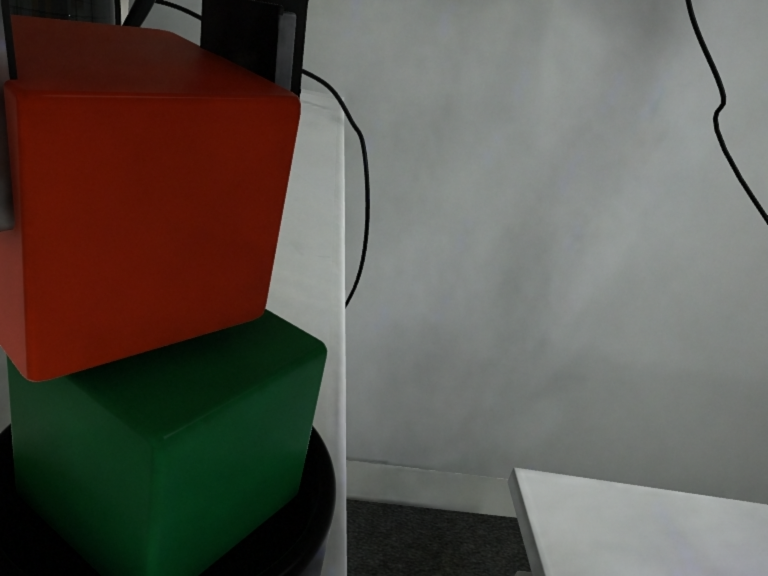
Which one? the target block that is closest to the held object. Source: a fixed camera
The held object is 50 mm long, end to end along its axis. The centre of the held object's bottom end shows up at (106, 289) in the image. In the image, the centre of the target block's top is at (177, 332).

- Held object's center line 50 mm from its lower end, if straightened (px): (108, 49)

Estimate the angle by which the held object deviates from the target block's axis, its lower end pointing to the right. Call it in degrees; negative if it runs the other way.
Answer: -1

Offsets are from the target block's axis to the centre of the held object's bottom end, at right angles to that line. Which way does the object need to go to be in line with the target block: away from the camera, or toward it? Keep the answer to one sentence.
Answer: It needs to go toward the camera.

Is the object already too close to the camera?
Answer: No
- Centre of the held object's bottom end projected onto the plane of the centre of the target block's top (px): (105, 315)

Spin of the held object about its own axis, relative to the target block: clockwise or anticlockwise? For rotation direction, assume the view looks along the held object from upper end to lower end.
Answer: Clockwise

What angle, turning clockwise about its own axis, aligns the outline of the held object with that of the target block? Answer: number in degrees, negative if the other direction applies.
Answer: -9

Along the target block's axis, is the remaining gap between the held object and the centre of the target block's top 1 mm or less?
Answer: No
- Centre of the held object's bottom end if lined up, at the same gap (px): (179, 306)

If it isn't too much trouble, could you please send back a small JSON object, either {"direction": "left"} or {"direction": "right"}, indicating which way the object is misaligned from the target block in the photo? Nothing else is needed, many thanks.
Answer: {"direction": "left"}

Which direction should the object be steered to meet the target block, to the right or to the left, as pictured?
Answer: It should be steered to the right.

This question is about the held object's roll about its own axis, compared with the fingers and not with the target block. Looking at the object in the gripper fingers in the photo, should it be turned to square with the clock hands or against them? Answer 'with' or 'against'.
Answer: against

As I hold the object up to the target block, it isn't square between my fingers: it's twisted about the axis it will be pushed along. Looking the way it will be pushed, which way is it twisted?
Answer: Clockwise

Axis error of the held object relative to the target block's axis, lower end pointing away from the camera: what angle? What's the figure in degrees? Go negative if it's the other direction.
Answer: 2
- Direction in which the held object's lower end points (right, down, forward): [-0.23, 0.85, 0.47]

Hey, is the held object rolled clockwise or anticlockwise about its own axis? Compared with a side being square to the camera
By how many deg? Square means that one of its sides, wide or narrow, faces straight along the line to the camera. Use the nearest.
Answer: Anticlockwise, 26°
